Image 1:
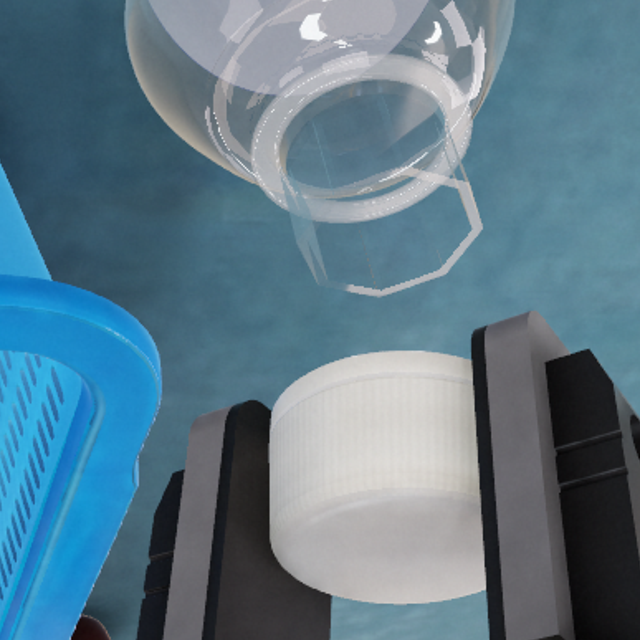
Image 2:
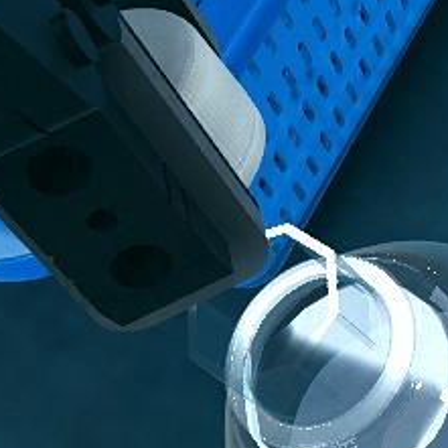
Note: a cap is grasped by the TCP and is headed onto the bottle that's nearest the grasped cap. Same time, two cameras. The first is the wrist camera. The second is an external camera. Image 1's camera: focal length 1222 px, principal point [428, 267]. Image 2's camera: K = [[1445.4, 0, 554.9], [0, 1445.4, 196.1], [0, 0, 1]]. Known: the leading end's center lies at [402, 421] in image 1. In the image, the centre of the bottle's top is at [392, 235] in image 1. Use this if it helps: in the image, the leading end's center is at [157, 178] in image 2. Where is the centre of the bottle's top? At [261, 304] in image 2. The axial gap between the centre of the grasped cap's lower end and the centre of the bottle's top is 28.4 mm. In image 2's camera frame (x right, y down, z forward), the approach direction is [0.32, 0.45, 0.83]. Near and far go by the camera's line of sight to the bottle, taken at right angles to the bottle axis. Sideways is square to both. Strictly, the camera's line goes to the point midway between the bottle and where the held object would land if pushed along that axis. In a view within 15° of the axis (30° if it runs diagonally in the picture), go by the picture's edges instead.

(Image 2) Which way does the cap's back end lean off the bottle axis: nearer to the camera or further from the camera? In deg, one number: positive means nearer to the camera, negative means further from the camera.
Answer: -9
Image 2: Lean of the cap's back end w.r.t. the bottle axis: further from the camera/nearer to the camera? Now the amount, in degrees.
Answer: further, 9 degrees
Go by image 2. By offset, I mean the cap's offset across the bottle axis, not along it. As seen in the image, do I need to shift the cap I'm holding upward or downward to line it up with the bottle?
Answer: downward
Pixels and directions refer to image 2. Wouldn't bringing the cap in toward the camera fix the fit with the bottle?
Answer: Yes
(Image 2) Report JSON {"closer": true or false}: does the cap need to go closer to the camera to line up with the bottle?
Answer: {"closer": true}
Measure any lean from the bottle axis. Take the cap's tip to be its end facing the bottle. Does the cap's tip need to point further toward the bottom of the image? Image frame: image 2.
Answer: No
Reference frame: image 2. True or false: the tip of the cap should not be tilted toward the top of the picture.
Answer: False
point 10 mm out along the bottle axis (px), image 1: [410, 292]
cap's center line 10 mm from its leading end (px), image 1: [403, 498]
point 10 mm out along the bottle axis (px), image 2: [225, 276]
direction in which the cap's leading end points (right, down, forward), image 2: [0.32, 0.64, 0.70]
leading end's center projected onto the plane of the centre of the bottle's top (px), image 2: [266, 270]
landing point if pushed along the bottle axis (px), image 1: [352, 243]
